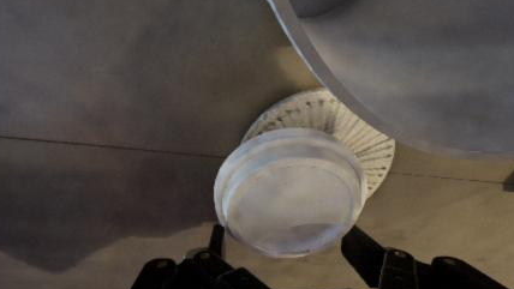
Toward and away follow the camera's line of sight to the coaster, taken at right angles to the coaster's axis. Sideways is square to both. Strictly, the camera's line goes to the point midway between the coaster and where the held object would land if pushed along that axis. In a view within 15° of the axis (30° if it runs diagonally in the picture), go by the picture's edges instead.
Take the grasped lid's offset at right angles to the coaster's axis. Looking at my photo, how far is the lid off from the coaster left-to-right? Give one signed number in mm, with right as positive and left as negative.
-21.9 mm

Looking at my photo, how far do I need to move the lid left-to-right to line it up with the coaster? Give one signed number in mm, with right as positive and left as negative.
+21.9 mm

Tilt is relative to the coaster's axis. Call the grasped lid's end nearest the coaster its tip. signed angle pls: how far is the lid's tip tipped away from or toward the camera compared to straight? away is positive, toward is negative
+2°

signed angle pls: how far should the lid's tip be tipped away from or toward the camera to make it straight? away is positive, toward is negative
-2°

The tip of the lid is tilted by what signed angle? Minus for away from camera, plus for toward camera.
-2°

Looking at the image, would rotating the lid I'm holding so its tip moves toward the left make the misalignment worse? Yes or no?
No

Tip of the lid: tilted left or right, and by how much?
Right by 3°
